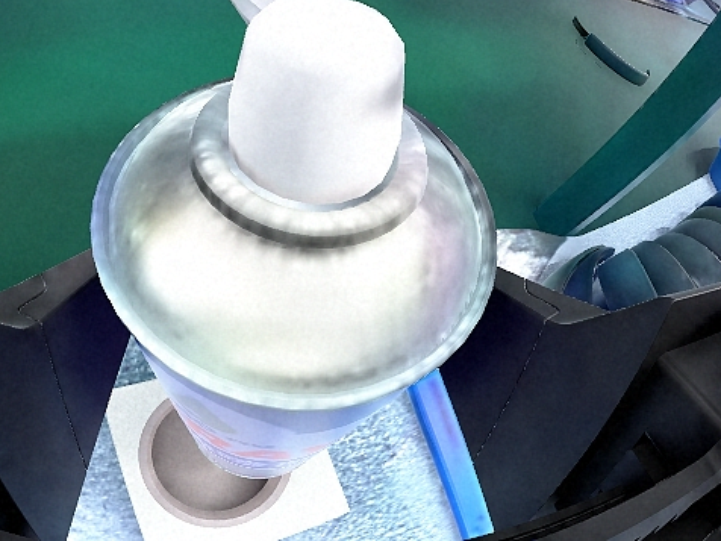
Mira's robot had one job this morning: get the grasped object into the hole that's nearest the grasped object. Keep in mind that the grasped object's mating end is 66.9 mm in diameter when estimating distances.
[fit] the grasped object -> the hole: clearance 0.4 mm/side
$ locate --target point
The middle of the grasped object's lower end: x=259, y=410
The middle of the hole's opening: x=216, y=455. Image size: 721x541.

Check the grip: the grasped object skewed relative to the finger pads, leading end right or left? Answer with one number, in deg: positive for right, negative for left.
1
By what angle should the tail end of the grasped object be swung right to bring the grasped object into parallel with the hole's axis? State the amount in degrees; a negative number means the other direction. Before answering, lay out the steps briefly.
Leading end at x=259, y=410
50 mm back along its center line: x=265, y=384
If it were straight, that would be at x=279, y=402
The difference has a component of 13.3 px left
At about 2.67 px/mm, that's 13.3 / 2.67 = 5.0 mm
Its tail end leans asin(5.0 / 50) = 6° that way, so its leading end points right
So: 6
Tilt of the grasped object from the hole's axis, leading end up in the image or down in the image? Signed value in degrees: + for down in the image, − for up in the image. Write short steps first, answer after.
Leading end at x=259, y=410
50 mm back along its center line: x=265, y=384
If it were straight, that would be at x=279, y=402
The difference has a component of 18.8 px up in the image
At about 2.59 px/mm, that's 18.8 / 2.59 = 7.3 mm
Its tail end leans asin(7.3 / 50) = 8° that way, so its leading end points down in the image
So: 8
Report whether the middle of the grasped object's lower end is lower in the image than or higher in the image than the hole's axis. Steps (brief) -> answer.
Leading end at x=259, y=410, hole at x=216, y=455
Gap along the axis ≈ 12.9 mm
Pushed straight in, it lands at x=255, y=412
Its miss has a component of 43.8 px up in the image
Scale that way ≈ 1.93 px/mm
Offset = 43.8 / 1.93 = 22.7 mm
So: higher
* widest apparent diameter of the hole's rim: 139 px
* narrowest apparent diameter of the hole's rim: 130 px
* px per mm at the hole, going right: 2.1
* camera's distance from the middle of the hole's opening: 23.2 cm
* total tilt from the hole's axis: 10 degrees
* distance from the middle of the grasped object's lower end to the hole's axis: 29.7 mm
